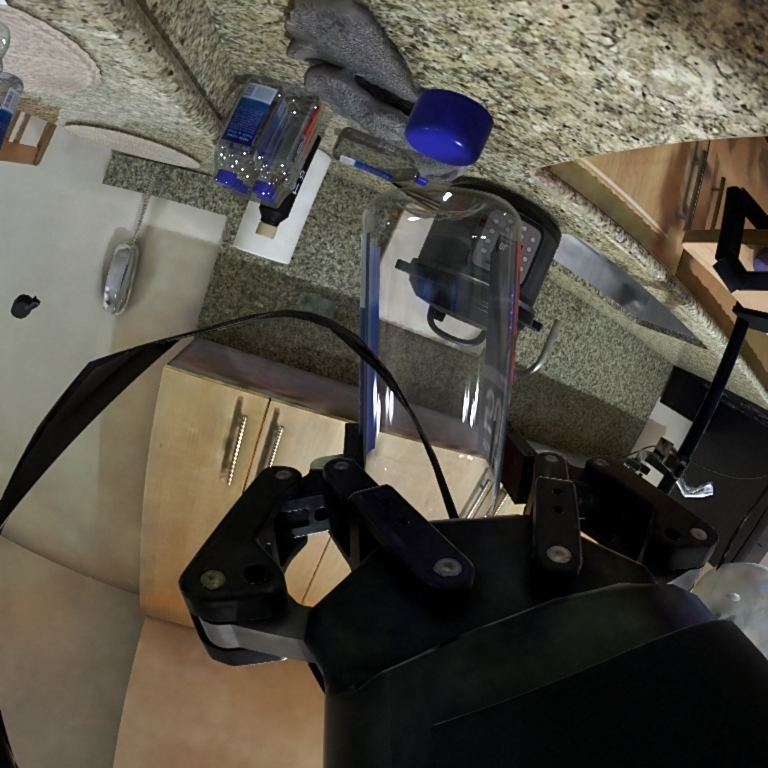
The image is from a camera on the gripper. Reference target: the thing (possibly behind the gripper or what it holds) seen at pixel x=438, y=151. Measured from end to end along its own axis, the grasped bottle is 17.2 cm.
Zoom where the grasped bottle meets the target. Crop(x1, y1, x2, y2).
crop(210, 30, 570, 390)
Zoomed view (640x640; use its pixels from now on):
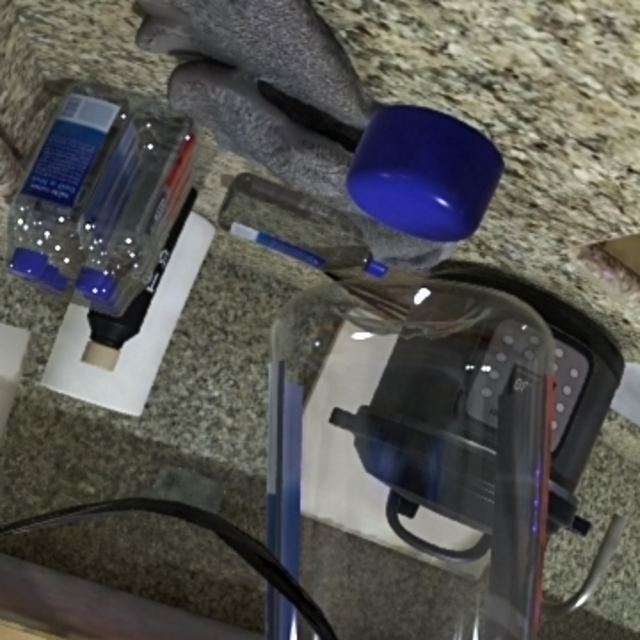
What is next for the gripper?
Tilt the grasped bottle's rear end 21° left, pivoting on its leading end. Move the grasped bottle 8.3 mm left and 13.1 mm closer to the camera. Then slide it straight on.
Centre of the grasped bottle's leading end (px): (409, 302)
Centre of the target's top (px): (405, 216)
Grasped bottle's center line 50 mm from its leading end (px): (403, 515)
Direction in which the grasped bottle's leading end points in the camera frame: [0.02, -0.97, -0.24]
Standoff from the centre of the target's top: 15.2 mm
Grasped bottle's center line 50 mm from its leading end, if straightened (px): (327, 498)
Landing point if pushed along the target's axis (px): (432, 247)
